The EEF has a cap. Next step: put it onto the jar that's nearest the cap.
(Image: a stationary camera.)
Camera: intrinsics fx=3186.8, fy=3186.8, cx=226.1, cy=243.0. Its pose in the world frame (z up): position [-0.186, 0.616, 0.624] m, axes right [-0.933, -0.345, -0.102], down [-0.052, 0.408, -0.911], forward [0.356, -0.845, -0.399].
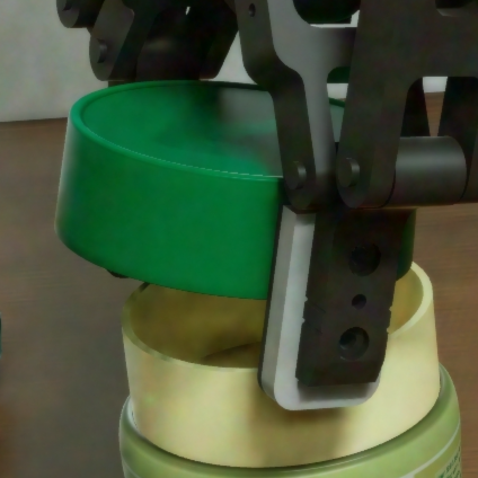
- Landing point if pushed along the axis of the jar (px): (243, 333)
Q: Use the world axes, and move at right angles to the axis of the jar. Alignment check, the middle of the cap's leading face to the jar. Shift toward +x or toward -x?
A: -x
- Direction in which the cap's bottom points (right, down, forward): [-0.10, 0.95, 0.30]
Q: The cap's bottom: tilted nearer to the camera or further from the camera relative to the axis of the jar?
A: Nearer
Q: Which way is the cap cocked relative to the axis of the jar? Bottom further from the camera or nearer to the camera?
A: Nearer
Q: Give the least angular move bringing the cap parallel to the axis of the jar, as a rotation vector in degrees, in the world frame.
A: [-10, 9, 0]
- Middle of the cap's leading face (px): (233, 241)
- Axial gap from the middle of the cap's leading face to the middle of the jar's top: 19 mm
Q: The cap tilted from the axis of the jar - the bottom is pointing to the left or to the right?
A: Left
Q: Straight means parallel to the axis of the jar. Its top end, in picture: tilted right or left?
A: right
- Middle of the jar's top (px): (276, 302)
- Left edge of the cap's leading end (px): (54, 225)
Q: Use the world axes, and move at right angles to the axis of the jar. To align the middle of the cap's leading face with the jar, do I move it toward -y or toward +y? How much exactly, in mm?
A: 14 mm -y
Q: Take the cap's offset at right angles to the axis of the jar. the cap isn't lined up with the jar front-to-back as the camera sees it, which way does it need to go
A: back, away from the camera
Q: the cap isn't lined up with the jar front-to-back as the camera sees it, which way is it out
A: forward, toward the camera
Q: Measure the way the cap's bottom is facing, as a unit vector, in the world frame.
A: [0.15, 0.17, -0.97]
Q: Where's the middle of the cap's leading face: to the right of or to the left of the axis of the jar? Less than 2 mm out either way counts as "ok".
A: Left
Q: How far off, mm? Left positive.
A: 7 mm
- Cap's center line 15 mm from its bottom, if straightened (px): (225, 168)
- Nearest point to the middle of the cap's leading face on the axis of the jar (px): (266, 211)
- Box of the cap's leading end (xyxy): [54, 187, 411, 300]
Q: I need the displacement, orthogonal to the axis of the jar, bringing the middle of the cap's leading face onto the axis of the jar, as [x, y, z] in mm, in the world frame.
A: [-1.7, -14.2, 0.0]
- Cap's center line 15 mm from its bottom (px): (241, 165)
